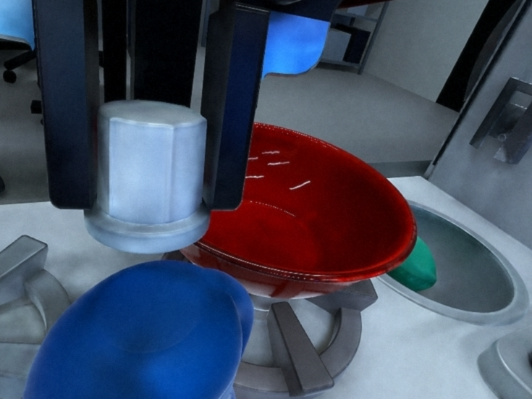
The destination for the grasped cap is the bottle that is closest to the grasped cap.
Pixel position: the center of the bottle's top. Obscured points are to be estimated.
(151, 304)

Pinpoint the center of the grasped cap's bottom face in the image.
(149, 219)

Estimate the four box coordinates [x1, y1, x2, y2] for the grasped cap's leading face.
[84, 193, 209, 255]

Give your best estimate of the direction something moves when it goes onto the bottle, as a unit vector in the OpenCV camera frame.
[-0.19, 0.82, 0.55]

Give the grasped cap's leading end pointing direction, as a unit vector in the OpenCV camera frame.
[-0.14, 0.89, 0.44]

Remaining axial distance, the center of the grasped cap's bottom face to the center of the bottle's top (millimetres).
17.8 mm

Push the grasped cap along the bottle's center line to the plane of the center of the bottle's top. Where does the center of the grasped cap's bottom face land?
(146, 275)

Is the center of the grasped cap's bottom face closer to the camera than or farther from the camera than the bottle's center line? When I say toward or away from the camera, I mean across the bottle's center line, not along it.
farther

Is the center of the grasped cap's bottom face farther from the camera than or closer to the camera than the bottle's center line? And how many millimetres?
8.6 mm farther

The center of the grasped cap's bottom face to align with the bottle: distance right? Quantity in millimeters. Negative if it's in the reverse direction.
1.6

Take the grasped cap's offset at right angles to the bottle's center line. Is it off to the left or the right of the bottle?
left

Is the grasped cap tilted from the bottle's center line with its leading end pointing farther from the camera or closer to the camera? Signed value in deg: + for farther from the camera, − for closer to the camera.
-7.9

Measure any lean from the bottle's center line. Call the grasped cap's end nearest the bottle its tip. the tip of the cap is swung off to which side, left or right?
right
